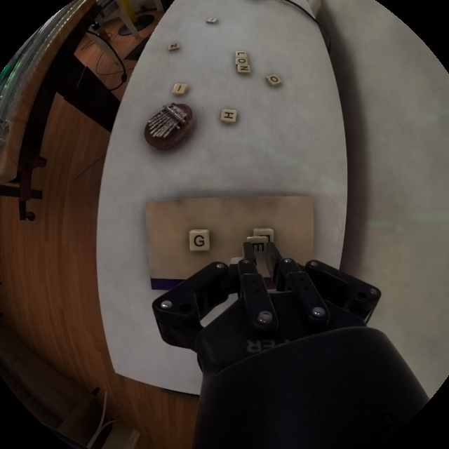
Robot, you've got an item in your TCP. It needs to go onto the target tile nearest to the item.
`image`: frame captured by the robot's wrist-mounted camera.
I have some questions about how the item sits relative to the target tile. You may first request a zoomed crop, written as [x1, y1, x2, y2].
[210, 200, 310, 300]
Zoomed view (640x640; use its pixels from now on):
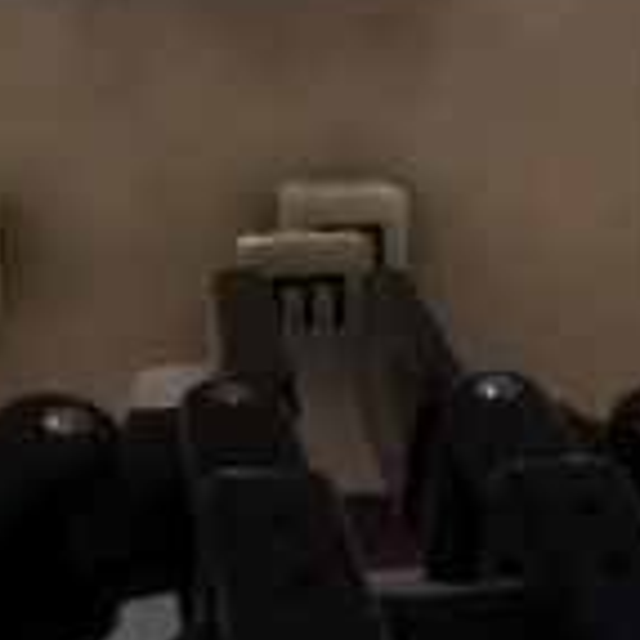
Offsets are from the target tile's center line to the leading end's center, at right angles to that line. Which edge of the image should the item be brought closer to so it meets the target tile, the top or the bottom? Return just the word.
top
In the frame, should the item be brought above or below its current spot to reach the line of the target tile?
Above
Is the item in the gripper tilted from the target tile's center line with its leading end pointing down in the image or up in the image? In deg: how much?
Unclear from this view: probably between 10° up and 23° down. A closer look or another angle would help.
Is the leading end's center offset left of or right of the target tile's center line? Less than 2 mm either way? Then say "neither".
left
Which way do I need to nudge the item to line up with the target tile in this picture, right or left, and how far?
Right, 10.1 mm
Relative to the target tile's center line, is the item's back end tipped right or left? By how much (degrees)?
Hard to tell from this view: probably between 26° left and 8° right. A closer look or another angle would help.
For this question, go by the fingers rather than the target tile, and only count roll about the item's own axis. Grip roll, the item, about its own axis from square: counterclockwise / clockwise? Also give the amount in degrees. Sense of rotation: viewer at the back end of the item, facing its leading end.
counterclockwise, 3°
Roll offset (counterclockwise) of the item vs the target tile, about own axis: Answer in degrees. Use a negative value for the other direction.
1
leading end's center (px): (300, 297)
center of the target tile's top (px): (349, 249)
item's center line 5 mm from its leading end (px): (305, 303)
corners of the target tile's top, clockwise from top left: (289, 191), (407, 187), (408, 306), (291, 311)
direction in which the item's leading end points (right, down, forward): [0.03, -0.04, 1.00]
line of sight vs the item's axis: 13°
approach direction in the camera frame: [0.02, -0.03, 1.00]
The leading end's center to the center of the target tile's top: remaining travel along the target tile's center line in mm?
Unclear when looking along the axis: probably 8 to 28 mm. A side view would help.
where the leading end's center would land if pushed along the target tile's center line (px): (287, 285)
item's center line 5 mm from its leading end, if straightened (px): (305, 302)
